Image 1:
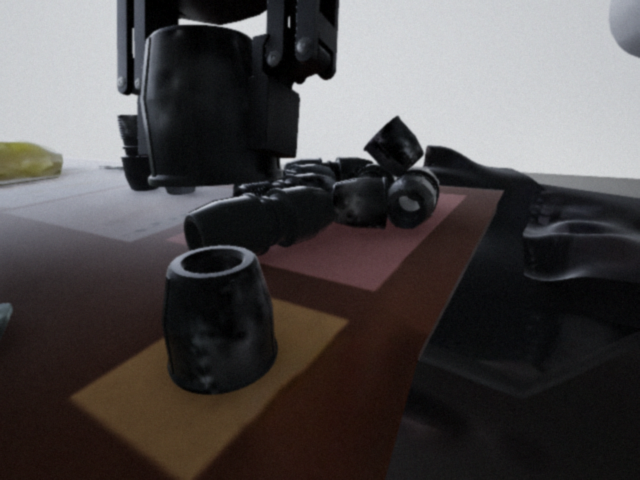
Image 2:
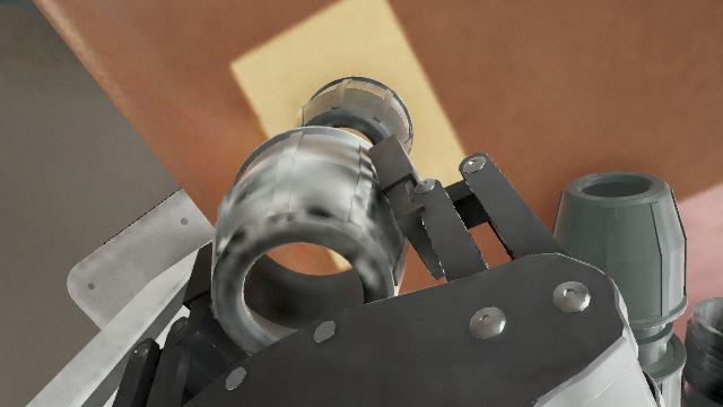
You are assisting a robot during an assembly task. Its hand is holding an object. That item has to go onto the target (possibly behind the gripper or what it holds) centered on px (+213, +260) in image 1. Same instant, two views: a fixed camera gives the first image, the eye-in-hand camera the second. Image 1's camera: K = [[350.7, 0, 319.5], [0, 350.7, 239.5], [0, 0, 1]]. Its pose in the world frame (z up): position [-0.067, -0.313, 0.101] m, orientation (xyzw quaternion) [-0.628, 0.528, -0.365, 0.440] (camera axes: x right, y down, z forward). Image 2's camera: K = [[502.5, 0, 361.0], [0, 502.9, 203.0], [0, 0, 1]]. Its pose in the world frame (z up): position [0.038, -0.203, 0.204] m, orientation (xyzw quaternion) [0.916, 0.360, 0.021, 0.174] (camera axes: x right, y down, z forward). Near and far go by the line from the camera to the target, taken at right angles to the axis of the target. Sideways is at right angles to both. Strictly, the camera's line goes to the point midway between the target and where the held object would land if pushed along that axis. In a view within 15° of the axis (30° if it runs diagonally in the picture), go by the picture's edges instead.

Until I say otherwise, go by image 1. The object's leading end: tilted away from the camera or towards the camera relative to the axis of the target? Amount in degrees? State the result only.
6 deg towards
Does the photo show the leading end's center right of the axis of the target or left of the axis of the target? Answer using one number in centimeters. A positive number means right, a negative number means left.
0.5
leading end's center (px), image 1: (219, 180)
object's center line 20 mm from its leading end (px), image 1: (212, 122)
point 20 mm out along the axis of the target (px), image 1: (207, 211)
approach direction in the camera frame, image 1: [0.01, 0.94, 0.35]
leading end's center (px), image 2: (318, 210)
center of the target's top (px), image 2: (342, 162)
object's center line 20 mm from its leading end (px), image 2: (312, 241)
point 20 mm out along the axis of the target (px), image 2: (334, 180)
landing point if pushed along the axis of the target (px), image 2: (334, 177)
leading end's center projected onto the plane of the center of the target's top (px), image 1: (227, 259)
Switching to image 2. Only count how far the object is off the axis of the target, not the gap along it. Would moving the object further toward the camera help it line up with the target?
Yes
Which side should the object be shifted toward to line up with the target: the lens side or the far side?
the lens side
